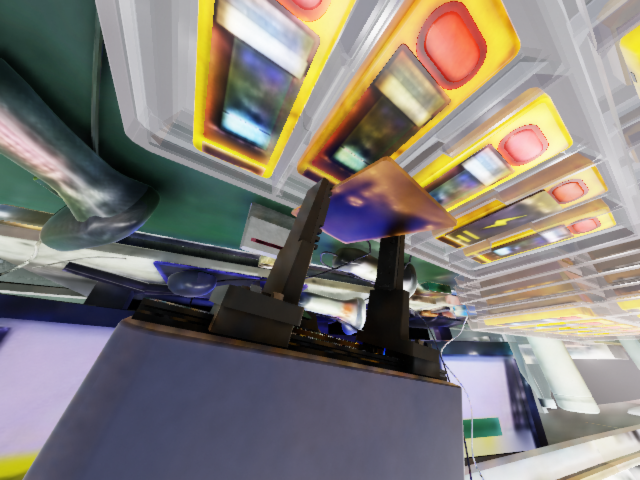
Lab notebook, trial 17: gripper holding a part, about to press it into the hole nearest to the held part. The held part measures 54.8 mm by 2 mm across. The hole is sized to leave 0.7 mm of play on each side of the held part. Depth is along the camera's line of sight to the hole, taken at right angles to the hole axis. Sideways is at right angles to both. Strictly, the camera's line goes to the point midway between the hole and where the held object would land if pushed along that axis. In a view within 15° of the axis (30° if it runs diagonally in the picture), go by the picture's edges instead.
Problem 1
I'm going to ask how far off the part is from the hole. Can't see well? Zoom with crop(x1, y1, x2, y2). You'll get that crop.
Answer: crop(210, 70, 500, 360)
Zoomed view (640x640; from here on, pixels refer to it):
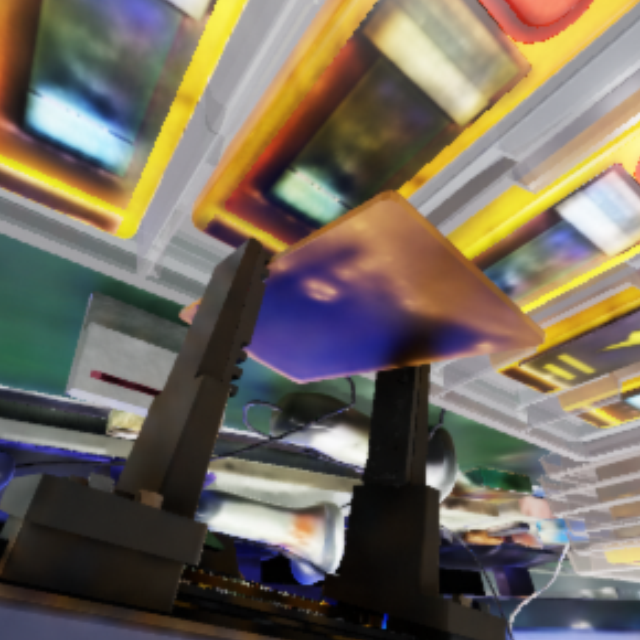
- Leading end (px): (242, 350)
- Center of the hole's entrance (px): (154, 392)
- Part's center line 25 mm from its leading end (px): (285, 337)
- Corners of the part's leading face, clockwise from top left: (179, 311), (298, 379), (297, 383), (177, 316)
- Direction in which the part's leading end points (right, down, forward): [-0.53, 0.12, 0.84]
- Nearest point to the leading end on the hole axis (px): (242, 352)
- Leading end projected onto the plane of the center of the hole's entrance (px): (155, 391)
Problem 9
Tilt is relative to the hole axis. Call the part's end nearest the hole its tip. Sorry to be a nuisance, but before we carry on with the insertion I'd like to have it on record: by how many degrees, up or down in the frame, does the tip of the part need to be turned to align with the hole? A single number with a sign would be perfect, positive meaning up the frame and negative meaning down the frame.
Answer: -4.3°
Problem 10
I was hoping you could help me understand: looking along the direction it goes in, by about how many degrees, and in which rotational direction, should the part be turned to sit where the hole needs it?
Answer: 7.1° counterclockwise
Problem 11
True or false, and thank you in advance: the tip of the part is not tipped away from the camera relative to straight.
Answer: False
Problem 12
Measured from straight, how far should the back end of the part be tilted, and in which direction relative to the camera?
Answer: 3.5°, away from the camera
